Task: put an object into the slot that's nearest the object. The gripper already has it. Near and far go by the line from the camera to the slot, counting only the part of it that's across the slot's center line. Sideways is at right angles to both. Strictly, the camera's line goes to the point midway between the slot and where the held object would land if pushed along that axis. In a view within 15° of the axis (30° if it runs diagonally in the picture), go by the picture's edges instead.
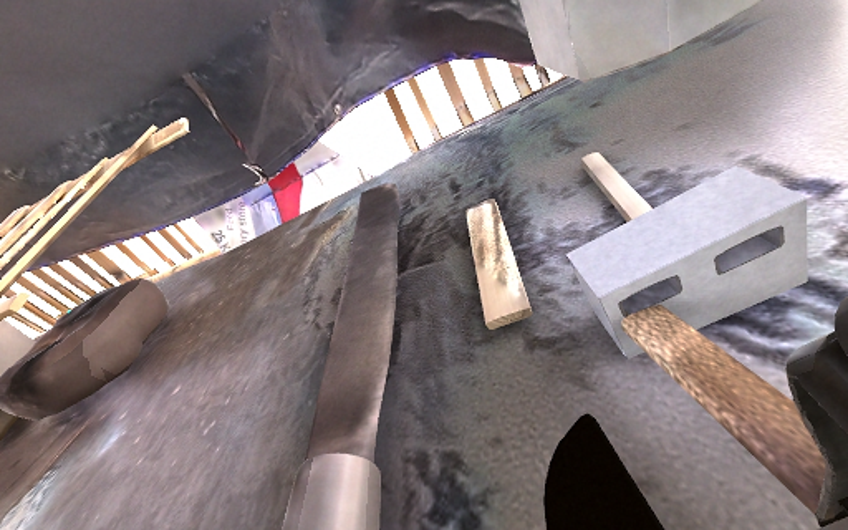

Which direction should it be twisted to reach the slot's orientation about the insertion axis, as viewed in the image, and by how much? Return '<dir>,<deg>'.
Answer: counterclockwise,14
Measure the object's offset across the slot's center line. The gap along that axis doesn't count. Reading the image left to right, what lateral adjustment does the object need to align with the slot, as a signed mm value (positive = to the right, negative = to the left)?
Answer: +6.4 mm
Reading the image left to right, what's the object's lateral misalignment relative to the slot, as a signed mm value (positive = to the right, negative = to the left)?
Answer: -6.4 mm
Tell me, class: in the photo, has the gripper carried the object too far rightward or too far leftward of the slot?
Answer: It has carried it too far leftward.
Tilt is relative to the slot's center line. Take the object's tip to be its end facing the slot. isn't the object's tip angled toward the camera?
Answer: no
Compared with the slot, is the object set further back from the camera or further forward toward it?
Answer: Further back
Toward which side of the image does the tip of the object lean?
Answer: Left
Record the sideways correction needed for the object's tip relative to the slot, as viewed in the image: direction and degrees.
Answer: Right, 8°
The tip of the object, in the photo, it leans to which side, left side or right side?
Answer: left
